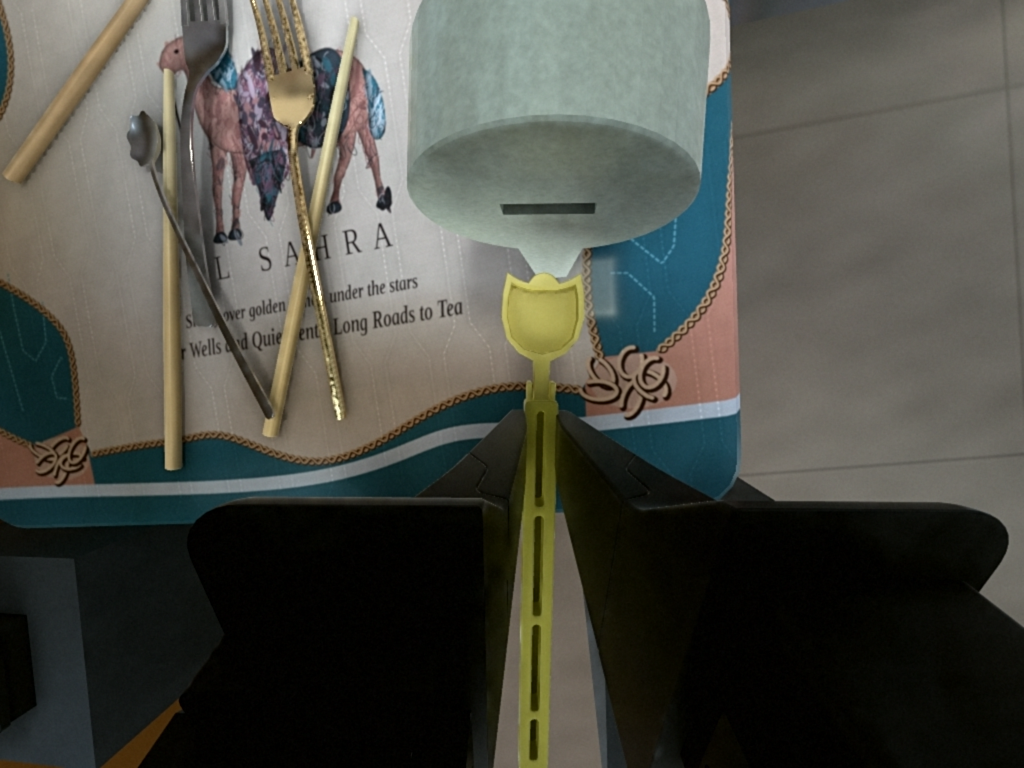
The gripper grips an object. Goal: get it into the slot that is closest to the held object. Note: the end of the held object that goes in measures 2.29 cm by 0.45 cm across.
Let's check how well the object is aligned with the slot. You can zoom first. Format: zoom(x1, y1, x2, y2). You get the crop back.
zoom(330, 150, 740, 560)
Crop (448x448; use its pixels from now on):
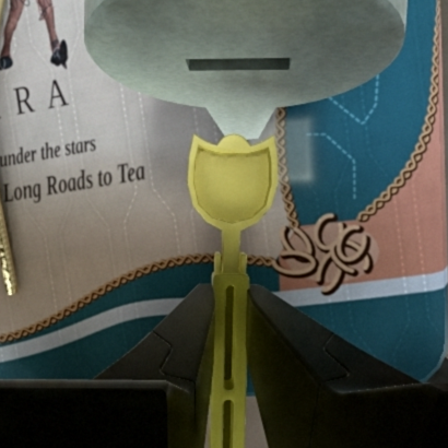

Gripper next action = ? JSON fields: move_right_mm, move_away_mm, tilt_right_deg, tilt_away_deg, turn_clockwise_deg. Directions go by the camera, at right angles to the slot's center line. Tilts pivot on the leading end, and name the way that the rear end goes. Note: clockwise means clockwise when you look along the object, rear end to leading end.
{"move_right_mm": 0.5, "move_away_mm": -1.5, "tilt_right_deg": -1, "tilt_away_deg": -4, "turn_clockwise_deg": -8}

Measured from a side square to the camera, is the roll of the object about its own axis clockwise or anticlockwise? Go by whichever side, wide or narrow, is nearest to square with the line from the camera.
clockwise

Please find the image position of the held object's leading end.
(233, 135)

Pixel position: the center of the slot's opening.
(238, 64)

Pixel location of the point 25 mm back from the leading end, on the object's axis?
(230, 233)

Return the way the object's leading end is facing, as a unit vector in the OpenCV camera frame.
[0.01, -0.99, -0.13]

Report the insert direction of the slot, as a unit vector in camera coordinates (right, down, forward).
[0.04, -1.00, -0.06]

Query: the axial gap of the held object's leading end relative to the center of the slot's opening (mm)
17

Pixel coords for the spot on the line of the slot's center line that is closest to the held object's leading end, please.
(235, 133)

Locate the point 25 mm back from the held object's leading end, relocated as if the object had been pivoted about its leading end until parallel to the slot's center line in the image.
(228, 234)

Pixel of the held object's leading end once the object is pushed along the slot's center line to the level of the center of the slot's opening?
(235, 67)
